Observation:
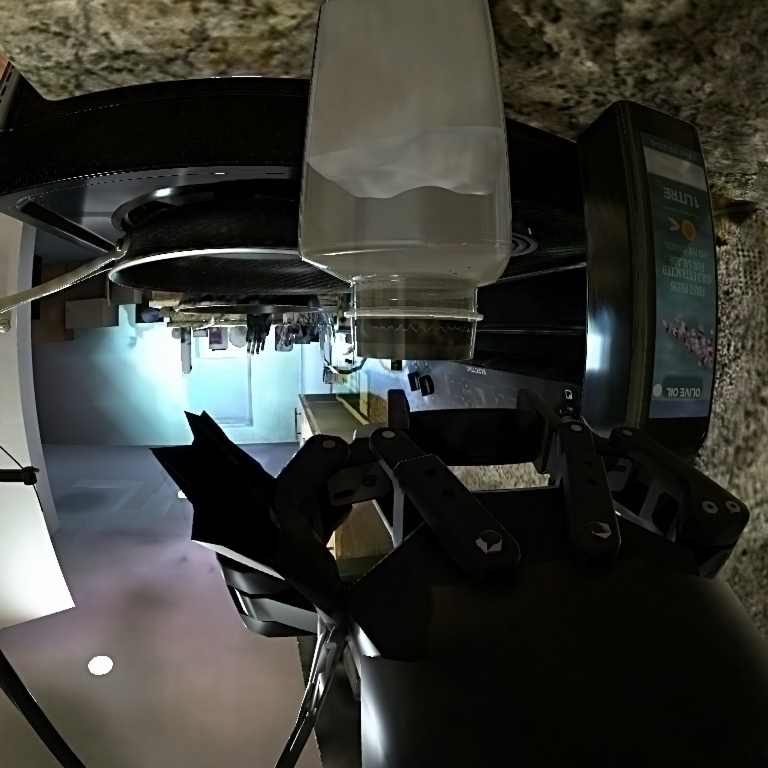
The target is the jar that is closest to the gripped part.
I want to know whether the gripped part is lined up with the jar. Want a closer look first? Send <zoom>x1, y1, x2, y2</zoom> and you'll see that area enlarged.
<zoom>320, 250, 670, 600</zoom>
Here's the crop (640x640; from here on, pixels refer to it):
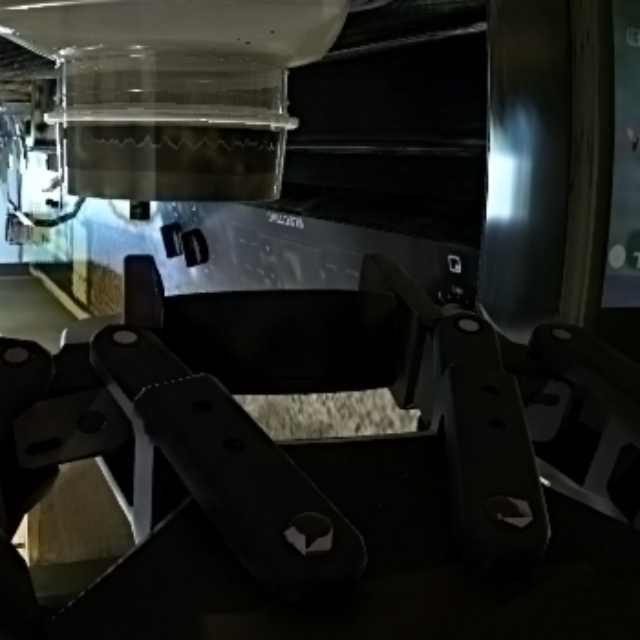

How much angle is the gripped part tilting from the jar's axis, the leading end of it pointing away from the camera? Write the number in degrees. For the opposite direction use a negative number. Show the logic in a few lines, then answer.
Leading end at (272, 299)
10 mm back along its center line: (272, 344)
If it were straight, that would be at (269, 343)
The difference has a component of 3.4 px toward the camera
At about 1.24 px/mm, that's 3.4 / 1.24 = 2.7 mm
Its tail end leans asin(2.7 / 10) = 16° that way, so its leading end points away from the camera
Final answer: +16

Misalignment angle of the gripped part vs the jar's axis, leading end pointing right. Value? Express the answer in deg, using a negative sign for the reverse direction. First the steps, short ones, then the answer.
Leading end at (272, 299)
10 mm back along its center line: (272, 344)
If it were straight, that would be at (269, 343)
The difference has a component of 2.2 px right
At about 4.46 px/mm, that's 2.2 / 4.46 = 0.5 mm
Its tail end leans asin(0.5 / 10) = 3° that way, so its leading end points left
Final answer: -3

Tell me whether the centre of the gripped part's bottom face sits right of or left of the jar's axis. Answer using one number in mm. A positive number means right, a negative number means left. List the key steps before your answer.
Leading end at (272, 299), jar at (169, 193)
Gap along the axis ≈ 22.5 mm
Pushed straight on, it lands at (276, 197)
Its miss has a component of 107.3 px right
Scale that way ≈ 4.57 px/mm
Offset = 107.3 / 4.57 = 23.5 mm
Final answer: +23.5

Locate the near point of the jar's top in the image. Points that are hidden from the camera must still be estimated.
(159, 202)

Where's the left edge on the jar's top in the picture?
(61, 191)

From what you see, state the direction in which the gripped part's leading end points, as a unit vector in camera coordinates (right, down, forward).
[0.01, -0.99, 0.15]

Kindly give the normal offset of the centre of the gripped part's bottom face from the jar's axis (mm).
23.6 mm
